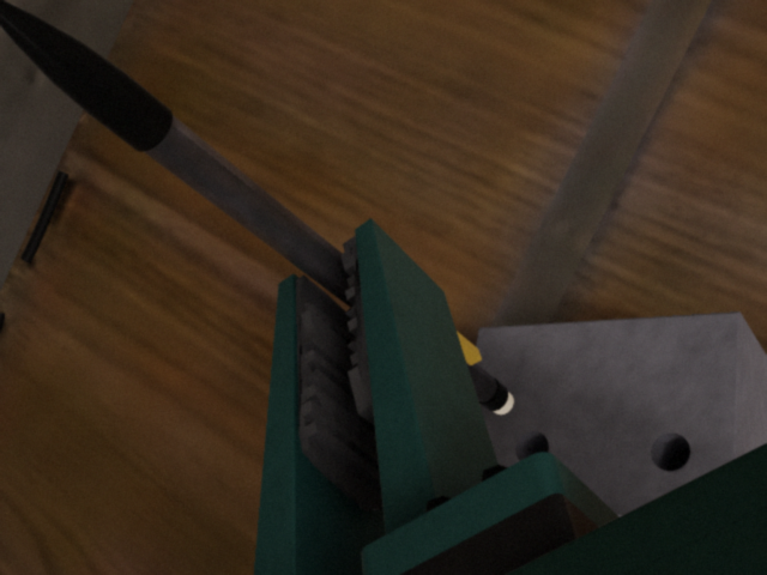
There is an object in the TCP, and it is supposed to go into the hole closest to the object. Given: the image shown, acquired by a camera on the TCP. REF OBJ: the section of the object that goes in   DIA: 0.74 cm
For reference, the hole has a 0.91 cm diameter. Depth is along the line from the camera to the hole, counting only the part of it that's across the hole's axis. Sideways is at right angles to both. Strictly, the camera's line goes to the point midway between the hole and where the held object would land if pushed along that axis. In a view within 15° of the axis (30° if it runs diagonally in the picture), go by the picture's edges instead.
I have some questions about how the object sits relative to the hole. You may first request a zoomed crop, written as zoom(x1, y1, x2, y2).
zoom(430, 340, 610, 520)
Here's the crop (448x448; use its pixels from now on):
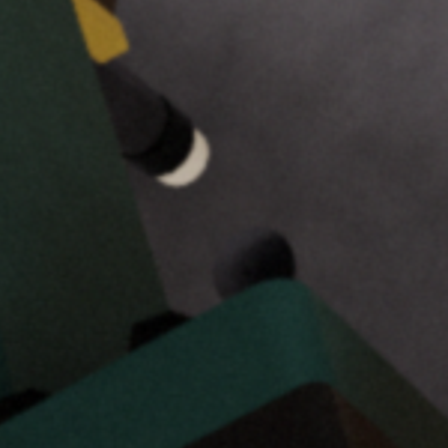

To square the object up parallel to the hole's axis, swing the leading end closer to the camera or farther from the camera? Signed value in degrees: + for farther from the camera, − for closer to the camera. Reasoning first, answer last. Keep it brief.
If it were straight, the object would be seen about 33° from end-on
It's seen about 34° from end-on
Its rear end leans 34 - 33 = 1° farther from the camera, so its leading end points closer to the camera
So: +1

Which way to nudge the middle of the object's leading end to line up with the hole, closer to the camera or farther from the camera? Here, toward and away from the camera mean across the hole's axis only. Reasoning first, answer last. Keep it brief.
Leading end at (183, 159), hole at (253, 269)
Gap along the axis ≈ 10.0 mm
Pushed straight in, it lands at (226, 191)
Its miss has a component of 68.2 px farther from the camera
Scale that way ≈ 8.52 px/mm
Offset = 68.2 / 8.52 = 8.0 mm
So: Closer

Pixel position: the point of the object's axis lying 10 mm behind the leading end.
(138, 123)

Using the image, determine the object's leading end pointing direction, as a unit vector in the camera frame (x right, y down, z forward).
[0.55, 0.45, 0.71]

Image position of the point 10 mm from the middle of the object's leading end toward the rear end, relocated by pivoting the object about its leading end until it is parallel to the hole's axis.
(138, 125)

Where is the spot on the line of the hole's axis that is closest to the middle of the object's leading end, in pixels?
(211, 239)
